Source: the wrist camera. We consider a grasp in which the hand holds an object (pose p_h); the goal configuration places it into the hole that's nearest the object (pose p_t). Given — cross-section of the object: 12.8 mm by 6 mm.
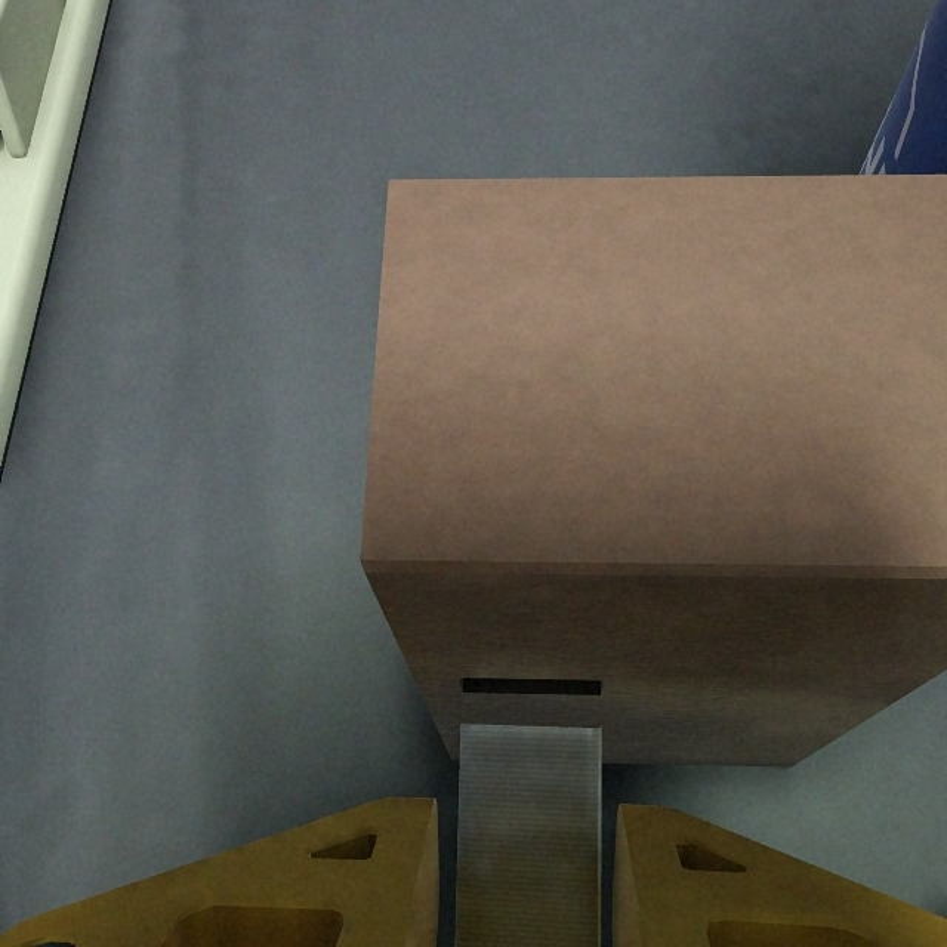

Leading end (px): [531, 725]
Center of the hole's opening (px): [531, 686]
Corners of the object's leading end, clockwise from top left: [459, 723], [470, 721], [601, 726], [598, 728]
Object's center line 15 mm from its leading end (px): [529, 893]
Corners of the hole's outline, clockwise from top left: [458, 677], [605, 680], [600, 695], [462, 692]
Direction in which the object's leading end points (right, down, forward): [0.03, -0.98, 0.20]
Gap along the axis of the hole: 4 mm
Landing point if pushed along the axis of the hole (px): [531, 687]
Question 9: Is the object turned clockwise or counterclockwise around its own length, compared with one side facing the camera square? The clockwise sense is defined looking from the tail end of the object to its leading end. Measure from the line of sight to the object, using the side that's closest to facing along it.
Counterclockwise
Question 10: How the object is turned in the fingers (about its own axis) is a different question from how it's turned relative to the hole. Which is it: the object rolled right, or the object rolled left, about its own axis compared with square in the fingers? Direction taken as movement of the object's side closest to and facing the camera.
Left
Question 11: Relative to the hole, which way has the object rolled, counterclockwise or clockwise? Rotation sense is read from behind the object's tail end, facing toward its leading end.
Counterclockwise
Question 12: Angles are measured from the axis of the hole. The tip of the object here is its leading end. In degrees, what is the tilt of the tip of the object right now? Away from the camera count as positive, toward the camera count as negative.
-12°
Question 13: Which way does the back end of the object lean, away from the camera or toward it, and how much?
Away from the camera, 12 degrees.
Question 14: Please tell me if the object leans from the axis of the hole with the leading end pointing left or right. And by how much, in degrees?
0°
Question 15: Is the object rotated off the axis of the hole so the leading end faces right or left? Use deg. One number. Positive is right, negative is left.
0
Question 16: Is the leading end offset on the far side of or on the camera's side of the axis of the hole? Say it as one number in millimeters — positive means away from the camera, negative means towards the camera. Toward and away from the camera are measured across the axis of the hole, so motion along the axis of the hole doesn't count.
0
